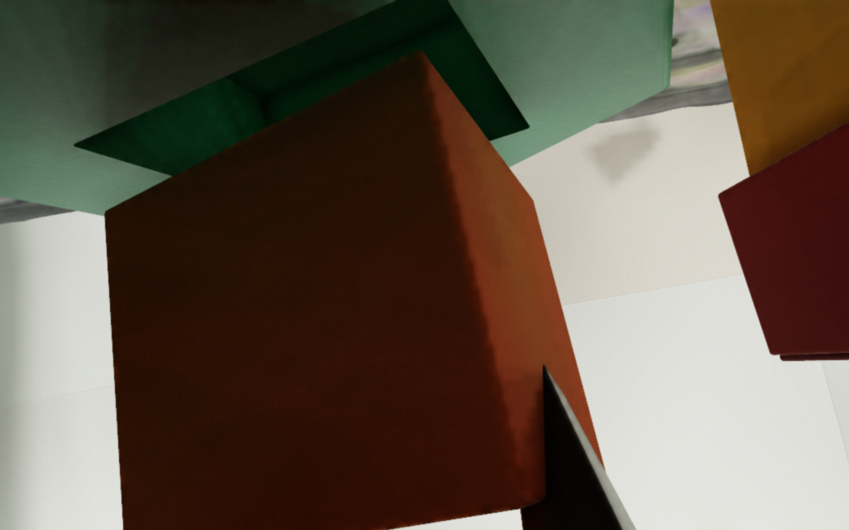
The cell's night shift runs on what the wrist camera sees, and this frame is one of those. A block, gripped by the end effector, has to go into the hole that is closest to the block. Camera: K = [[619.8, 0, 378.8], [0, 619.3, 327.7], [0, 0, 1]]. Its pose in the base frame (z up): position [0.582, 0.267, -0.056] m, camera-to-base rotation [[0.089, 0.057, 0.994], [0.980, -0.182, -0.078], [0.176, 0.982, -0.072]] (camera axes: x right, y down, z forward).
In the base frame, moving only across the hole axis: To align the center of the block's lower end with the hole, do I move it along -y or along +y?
+y
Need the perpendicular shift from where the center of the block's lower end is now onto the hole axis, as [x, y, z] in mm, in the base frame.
[-7.2, 1.1, 0.0]
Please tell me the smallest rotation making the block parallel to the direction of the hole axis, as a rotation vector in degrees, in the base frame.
[1, 11, 0]
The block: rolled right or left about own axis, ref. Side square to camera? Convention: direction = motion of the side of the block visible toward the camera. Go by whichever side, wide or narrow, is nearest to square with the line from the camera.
left
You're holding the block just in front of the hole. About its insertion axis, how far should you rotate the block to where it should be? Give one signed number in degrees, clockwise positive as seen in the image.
+2°
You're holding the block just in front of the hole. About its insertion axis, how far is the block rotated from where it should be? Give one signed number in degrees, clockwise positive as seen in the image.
-2°
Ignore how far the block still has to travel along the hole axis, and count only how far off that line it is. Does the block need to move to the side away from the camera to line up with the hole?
No
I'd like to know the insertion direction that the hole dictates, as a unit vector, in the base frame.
[0.00, 0.00, -1.00]
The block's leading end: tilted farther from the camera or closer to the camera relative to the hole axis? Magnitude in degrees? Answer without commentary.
11 deg farther
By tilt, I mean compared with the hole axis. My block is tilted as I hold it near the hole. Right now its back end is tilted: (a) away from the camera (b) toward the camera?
b
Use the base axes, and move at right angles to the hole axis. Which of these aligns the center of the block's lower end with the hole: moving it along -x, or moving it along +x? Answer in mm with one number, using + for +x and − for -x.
-7.2
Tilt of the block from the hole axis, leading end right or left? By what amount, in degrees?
0 deg
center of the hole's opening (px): (330,135)
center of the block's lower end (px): (340,203)
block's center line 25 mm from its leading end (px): (362,331)
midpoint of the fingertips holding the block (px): (385,406)
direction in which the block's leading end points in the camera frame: [-0.17, -0.95, 0.27]
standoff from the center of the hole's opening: 10.1 mm
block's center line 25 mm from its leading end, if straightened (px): (364,335)
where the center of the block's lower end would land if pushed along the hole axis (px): (331,150)
